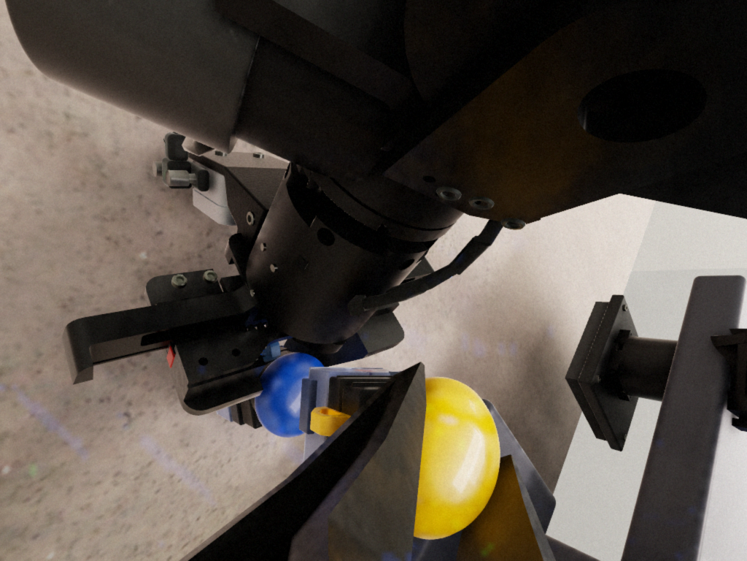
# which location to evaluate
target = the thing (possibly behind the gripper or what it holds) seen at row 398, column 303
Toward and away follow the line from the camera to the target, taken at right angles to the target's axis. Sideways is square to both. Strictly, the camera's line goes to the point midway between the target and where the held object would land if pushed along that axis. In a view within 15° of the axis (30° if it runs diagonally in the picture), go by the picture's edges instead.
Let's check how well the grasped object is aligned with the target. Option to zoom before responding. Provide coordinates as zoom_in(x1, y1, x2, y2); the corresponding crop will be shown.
zoom_in(220, 161, 620, 561)
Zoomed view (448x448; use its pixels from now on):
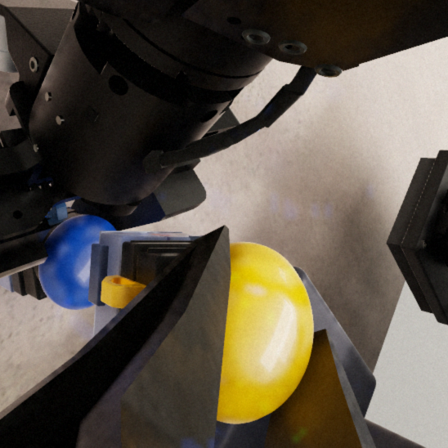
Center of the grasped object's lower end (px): [135, 285]
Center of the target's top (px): [93, 266]
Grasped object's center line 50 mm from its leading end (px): [214, 316]
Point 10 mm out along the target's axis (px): [105, 271]
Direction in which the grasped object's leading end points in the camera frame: [-0.49, 0.13, 0.86]

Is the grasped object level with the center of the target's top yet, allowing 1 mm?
No
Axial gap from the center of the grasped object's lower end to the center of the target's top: 36.4 mm
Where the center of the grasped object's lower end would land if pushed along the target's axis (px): [84, 265]

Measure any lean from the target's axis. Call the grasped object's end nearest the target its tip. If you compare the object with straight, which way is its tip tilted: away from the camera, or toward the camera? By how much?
Away from the camera, 13 degrees

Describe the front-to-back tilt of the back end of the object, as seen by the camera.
Leaning toward the camera

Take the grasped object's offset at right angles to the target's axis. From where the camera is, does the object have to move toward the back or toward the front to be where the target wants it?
back

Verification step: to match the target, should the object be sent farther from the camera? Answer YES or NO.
YES
